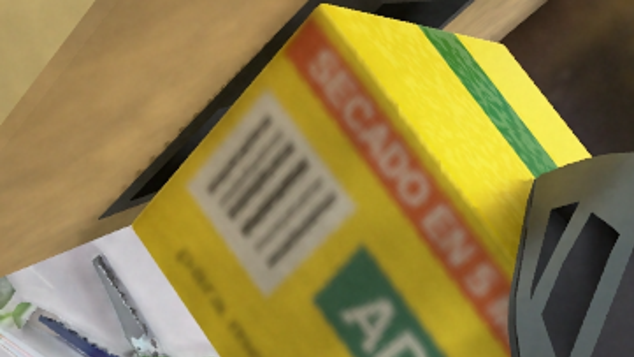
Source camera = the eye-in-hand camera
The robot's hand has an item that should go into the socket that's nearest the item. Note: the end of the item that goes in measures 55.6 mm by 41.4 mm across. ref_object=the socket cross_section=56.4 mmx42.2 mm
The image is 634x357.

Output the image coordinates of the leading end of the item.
[338, 118]
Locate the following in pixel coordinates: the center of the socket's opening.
[321, 87]
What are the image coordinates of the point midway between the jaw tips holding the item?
[483, 312]
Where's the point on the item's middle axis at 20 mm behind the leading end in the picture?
[416, 220]
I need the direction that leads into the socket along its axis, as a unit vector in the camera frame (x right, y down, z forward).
[-0.59, -0.80, -0.07]
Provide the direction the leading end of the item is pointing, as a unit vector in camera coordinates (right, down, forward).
[-0.60, -0.79, 0.13]
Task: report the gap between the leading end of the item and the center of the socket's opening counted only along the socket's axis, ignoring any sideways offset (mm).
7
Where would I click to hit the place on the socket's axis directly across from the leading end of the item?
[346, 121]
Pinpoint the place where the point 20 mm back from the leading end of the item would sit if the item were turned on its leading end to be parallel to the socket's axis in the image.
[416, 223]
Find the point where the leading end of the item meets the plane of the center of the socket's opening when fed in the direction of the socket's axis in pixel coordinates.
[311, 82]
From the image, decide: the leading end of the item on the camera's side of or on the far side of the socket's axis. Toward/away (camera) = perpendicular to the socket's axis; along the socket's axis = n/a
camera's side
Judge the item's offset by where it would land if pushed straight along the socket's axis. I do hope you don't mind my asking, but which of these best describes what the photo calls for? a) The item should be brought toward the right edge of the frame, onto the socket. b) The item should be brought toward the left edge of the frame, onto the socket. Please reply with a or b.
a
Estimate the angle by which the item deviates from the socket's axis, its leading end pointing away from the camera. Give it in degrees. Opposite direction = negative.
11
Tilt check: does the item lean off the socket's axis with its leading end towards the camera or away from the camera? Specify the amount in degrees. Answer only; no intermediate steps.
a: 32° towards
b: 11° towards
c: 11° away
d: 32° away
c
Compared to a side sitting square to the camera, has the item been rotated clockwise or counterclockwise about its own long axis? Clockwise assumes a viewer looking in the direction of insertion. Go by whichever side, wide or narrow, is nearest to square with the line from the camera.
counterclockwise
